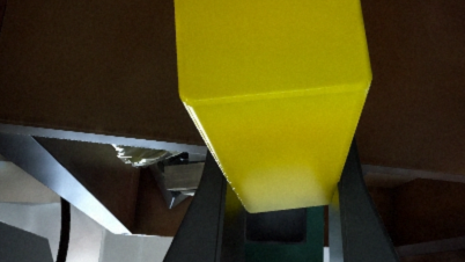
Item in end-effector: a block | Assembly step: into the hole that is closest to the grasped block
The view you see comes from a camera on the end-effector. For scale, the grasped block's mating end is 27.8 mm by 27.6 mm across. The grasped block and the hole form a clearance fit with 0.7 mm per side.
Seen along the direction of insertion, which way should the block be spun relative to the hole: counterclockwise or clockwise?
It should be spun clockwise.
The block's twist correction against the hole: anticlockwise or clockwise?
The twist correction is clockwise.
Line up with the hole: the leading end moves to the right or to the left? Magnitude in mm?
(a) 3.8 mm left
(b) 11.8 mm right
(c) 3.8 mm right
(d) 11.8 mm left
d
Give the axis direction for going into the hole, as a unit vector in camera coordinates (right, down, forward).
[0.04, 0.23, 0.97]
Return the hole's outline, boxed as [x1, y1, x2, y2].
[245, 183, 305, 242]
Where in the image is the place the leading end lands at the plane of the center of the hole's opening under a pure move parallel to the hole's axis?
x=299, y=211
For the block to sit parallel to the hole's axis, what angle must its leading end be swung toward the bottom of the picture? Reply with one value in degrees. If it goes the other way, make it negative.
-1
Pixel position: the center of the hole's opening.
x=275, y=212
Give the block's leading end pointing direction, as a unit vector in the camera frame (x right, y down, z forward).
[-0.02, 0.25, 0.97]
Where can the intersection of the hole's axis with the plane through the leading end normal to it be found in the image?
x=247, y=169
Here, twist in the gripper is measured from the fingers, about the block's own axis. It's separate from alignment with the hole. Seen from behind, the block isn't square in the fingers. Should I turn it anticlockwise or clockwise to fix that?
clockwise
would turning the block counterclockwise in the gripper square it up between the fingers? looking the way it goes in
no
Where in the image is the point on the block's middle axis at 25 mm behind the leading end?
x=282, y=141
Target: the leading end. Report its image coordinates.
x=285, y=166
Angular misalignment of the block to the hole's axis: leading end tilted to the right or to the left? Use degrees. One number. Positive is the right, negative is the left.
-3
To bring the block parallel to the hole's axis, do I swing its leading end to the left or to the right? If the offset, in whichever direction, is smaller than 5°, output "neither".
neither
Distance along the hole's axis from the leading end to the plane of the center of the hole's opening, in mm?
Can't tell exactly from nearly end-on: probably 73 to 97 mm. A look from the side would help.
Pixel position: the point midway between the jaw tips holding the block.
x=288, y=88
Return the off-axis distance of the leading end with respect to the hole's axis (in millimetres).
11.9 mm
